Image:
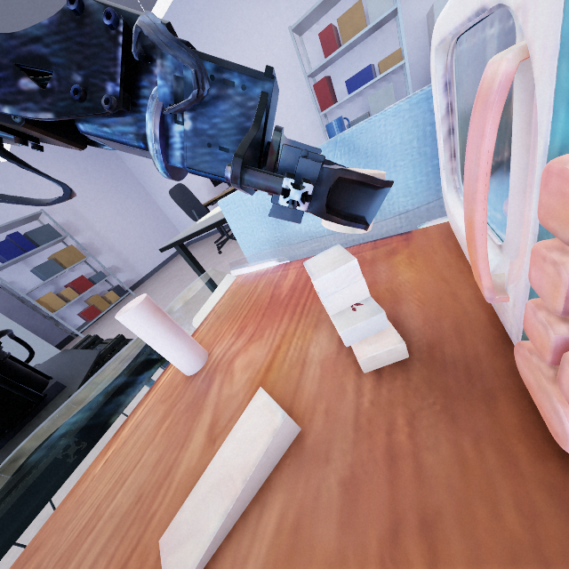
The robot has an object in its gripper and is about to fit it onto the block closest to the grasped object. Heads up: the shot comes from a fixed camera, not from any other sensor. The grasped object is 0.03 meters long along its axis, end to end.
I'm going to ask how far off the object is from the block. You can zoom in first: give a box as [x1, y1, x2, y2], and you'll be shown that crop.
[260, 130, 480, 350]
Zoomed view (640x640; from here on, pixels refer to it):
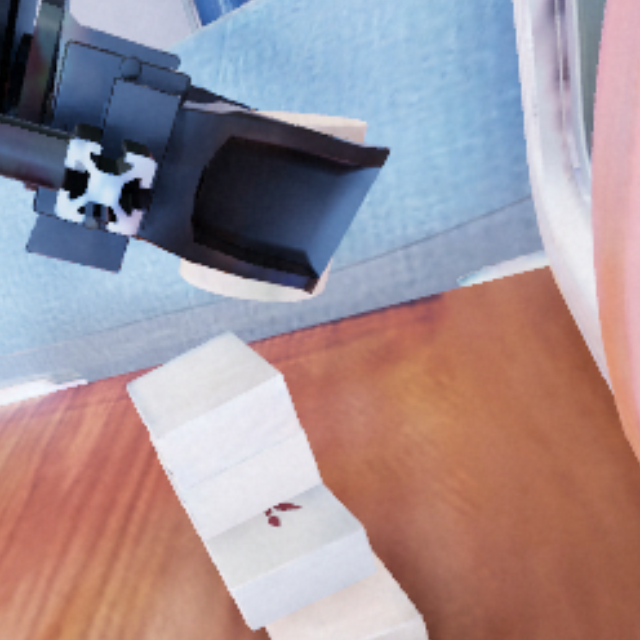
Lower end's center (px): (250, 278)
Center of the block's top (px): (195, 379)
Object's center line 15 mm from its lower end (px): (265, 202)
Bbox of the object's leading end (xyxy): [179, 258, 323, 301]
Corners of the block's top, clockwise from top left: (124, 384), (229, 328), (283, 373), (155, 440)
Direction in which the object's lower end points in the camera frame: [-0.04, 0.84, 0.54]
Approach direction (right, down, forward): [0.45, 0.75, 0.48]
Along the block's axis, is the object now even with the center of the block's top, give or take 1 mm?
No
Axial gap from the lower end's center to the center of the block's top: 17.6 mm
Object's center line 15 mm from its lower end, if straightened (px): (226, 210)
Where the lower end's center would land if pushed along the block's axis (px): (274, 347)
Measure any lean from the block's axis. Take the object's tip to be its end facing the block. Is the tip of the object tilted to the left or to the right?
The tip is tilted to the left.
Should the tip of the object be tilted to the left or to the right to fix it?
The tip should be tilted to the right.
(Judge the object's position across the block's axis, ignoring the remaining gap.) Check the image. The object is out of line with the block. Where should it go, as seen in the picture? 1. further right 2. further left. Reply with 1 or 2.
2
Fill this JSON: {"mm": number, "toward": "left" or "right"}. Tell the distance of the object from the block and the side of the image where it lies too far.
{"mm": 18.6, "toward": "right"}
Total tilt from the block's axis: 29.3 deg
